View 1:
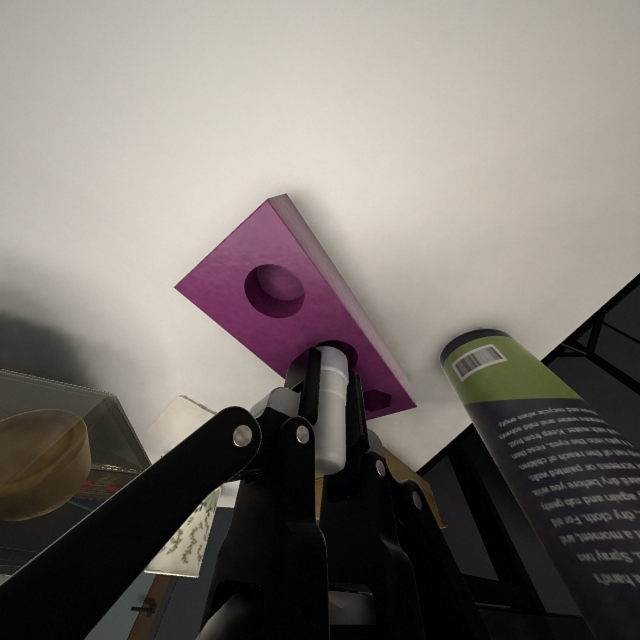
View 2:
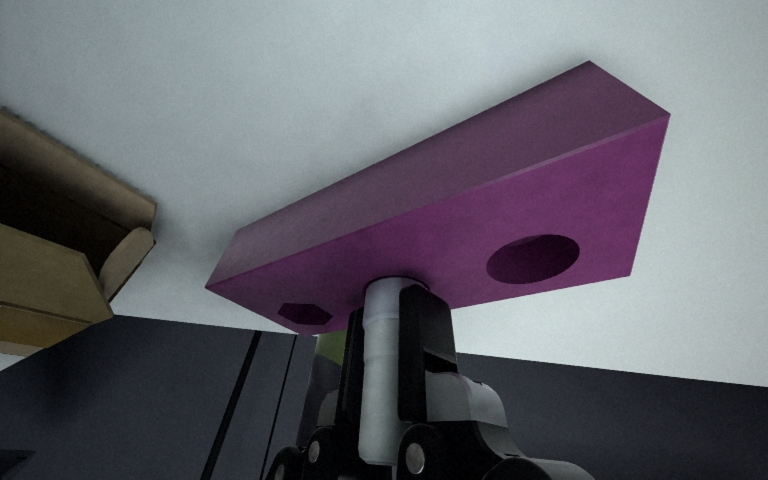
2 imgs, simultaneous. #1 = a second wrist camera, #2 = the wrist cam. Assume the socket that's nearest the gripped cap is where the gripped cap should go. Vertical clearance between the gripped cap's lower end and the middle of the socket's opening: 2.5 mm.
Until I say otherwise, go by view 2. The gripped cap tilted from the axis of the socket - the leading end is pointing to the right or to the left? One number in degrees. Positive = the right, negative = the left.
1
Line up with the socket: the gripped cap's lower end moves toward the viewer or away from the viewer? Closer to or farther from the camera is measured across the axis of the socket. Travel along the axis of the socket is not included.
Away
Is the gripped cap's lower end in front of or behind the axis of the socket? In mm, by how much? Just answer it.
In front, 5 mm
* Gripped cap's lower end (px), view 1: (325, 361)
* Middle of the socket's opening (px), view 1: (333, 358)
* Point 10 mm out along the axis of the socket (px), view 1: (333, 371)
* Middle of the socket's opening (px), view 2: (396, 293)
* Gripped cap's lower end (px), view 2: (397, 293)
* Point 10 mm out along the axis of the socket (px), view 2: (395, 316)
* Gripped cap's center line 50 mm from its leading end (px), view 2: (392, 457)
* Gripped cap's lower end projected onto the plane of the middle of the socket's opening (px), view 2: (397, 288)
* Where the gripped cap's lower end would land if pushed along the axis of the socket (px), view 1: (325, 358)
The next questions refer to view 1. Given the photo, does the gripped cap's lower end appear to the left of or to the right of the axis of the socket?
Left
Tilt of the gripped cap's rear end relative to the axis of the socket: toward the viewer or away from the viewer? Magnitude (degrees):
Away, 1°
